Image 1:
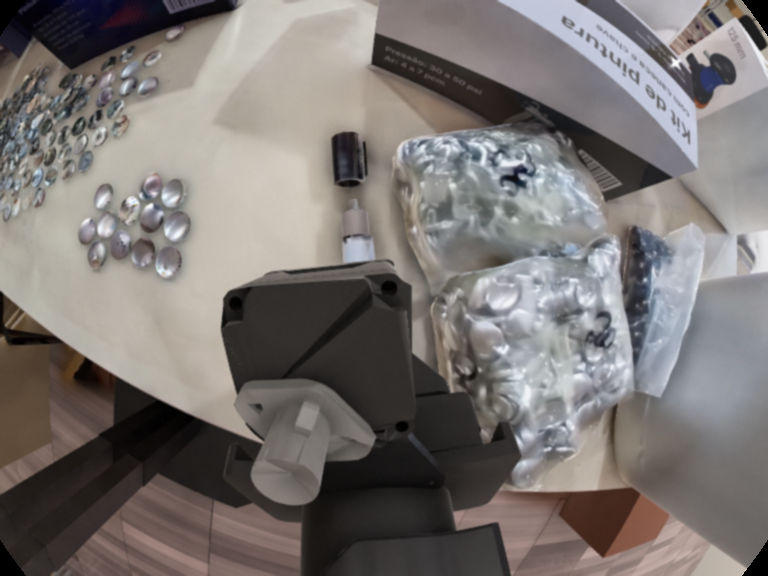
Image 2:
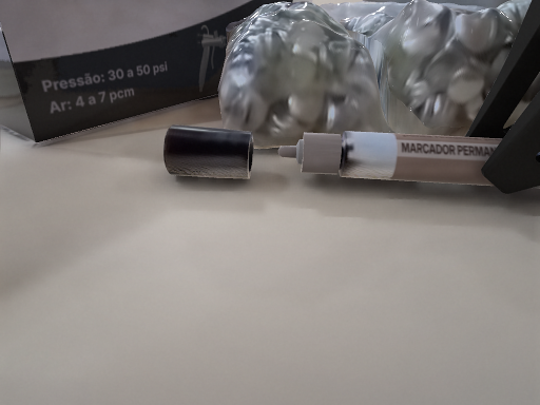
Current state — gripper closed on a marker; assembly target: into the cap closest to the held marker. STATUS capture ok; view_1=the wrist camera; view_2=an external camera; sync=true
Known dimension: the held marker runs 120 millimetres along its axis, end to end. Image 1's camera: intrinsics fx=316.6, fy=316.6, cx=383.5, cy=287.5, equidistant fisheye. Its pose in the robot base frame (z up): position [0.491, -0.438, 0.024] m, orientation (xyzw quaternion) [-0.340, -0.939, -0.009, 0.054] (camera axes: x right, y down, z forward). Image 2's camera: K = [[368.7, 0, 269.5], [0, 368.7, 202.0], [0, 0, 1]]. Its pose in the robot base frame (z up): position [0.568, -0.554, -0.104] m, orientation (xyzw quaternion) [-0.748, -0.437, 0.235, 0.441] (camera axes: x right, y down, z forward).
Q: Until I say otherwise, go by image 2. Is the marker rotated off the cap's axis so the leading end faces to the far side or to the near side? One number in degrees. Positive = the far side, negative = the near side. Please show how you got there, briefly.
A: If it were straight, the marker would be seen about 88° from end-on
It's seen about 88° from end-on
Its rear end leans 88 - 88 = 0°
=> 0
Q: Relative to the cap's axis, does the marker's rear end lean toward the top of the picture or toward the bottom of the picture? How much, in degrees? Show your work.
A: Leading end at (278, 151)
50 mm back along its center line: (406, 158)
If it were straight, that would be at (407, 160)
The difference has a component of 2.4 px toward the top of the picture
At about 2.61 px/mm, that's 2.4 / 2.61 = 0.9 mm
Its rear end leans asin(0.9 / 50) = 1° that way, so its leading end points toward the bottom of the picture
=> Up, 1 degree
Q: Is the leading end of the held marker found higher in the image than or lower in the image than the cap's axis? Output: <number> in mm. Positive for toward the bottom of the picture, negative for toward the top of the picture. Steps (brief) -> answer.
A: Leading end at (278, 151), cap at (250, 155)
Gap along the axis ≈ 10.6 mm
Pushed straight in, it lands at (251, 149)
Its miss has a component of 6.4 px toward the top of the picture
Scale that way ≈ 2.56 px/mm
Offset = 6.4 / 2.56 = 2.5 mm
=> -2.5
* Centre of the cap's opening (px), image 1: (349, 183)
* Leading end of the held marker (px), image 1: (353, 198)
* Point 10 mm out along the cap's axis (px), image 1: (350, 198)
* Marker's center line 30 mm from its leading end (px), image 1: (357, 247)
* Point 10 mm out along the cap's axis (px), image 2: (275, 157)
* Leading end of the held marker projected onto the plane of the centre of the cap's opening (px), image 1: (352, 182)
